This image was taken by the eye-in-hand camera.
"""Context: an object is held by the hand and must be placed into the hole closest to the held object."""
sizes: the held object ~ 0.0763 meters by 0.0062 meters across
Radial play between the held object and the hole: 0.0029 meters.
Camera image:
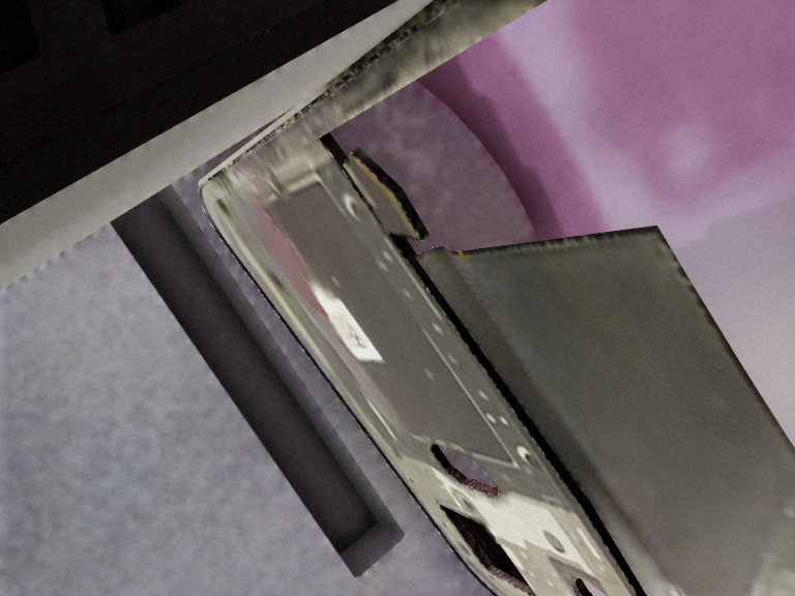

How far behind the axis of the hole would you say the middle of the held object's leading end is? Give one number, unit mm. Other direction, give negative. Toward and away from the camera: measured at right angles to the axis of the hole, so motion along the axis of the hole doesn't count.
9
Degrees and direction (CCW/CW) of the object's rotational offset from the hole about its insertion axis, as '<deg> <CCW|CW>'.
4 CCW
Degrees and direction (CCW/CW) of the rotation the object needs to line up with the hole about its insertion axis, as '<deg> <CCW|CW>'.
4 CW
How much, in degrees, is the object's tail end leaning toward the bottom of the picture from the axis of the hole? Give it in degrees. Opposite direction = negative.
2
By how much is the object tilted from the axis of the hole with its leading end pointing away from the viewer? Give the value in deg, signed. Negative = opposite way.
-1
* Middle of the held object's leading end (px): (360, 394)
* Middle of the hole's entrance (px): (256, 373)
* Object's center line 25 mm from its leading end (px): (438, 411)
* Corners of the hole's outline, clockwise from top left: (86, 188), (149, 152), (406, 536), (356, 579)
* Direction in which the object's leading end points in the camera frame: [-0.42, 0.02, 0.91]
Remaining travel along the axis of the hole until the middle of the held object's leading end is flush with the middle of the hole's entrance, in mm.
Hard to tell from nearly end-on: about 14 to 29 mm. A side view would settle it.
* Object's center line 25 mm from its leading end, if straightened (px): (435, 404)
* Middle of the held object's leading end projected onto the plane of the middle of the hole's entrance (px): (305, 386)
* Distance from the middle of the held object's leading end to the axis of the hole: 9 mm
